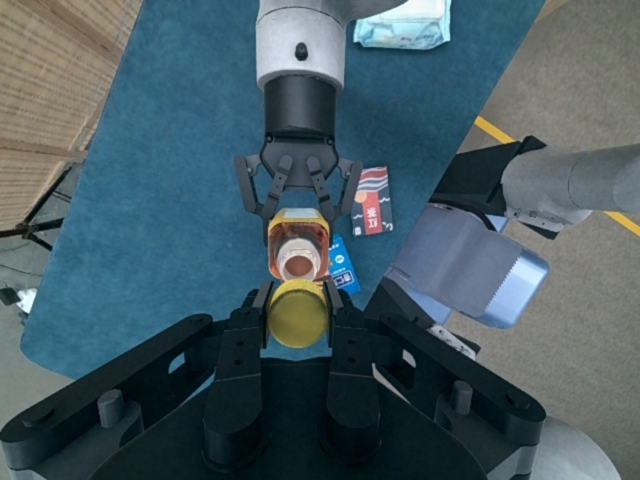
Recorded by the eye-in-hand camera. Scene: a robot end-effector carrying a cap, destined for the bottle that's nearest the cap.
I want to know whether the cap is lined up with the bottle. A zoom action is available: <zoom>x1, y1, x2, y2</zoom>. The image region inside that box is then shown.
<zoom>240, 220, 350, 330</zoom>
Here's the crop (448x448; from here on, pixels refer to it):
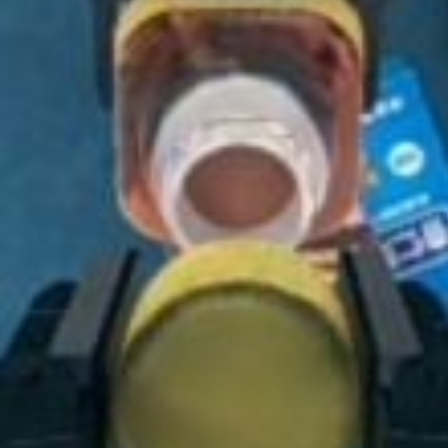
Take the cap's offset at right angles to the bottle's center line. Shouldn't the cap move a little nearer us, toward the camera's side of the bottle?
Yes
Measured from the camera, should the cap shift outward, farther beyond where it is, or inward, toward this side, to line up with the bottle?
Inward
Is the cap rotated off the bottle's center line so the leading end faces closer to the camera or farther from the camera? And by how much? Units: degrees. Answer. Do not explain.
farther, 4°
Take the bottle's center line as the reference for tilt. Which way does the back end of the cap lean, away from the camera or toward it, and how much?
Toward the camera, 4 degrees.
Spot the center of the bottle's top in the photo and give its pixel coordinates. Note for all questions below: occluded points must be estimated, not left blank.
(239, 205)
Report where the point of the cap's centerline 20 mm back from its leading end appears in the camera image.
(236, 405)
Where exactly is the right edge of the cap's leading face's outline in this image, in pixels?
(347, 341)
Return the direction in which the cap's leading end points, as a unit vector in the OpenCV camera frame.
[-0.07, -0.14, 0.99]
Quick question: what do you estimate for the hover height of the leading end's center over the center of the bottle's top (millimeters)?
32.2 mm
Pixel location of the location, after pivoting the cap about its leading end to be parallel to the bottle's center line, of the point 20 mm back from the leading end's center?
(238, 415)
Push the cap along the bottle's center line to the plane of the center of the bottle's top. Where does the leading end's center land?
(239, 258)
